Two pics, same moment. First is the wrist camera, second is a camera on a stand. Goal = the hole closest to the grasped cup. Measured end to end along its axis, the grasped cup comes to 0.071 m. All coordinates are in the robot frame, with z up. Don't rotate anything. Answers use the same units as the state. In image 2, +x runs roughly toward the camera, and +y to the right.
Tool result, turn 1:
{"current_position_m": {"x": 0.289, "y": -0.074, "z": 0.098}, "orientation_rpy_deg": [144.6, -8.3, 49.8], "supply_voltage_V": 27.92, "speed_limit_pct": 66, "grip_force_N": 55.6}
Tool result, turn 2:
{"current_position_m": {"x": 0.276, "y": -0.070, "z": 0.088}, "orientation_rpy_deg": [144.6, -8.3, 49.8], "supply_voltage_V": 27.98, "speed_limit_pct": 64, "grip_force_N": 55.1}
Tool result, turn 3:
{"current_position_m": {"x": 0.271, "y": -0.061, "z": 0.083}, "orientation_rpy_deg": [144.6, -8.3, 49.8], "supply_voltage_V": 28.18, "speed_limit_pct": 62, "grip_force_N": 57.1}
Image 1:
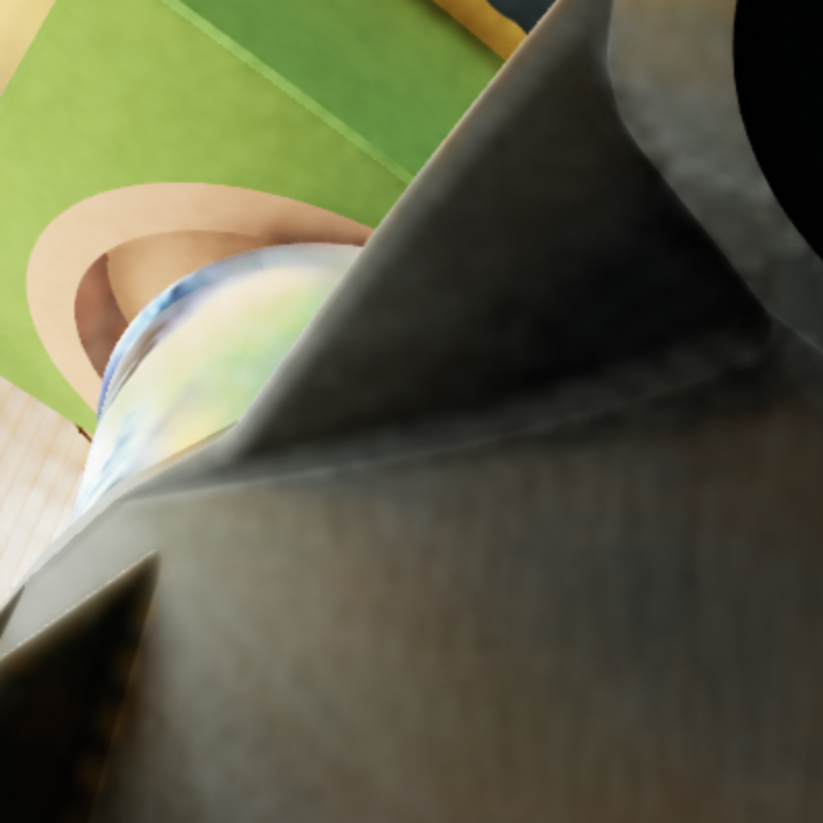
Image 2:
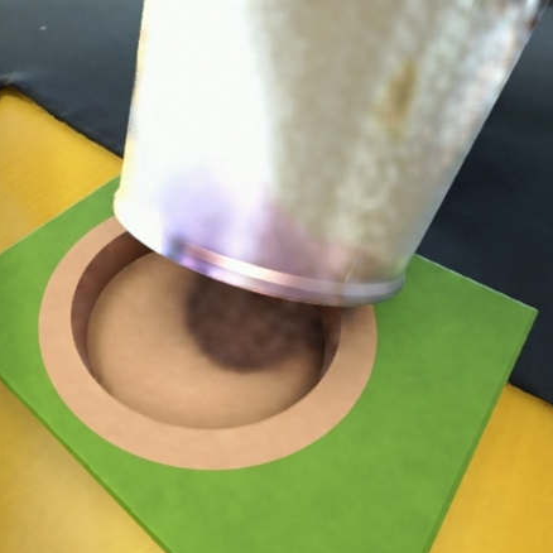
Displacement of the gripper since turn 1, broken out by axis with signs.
{"x": -0.018, "y": 0.013, "z": -0.015}
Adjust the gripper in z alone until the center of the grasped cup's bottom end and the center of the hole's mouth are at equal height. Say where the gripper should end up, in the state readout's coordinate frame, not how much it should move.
{"x": 0.271, "y": -0.061, "z": 0.069}
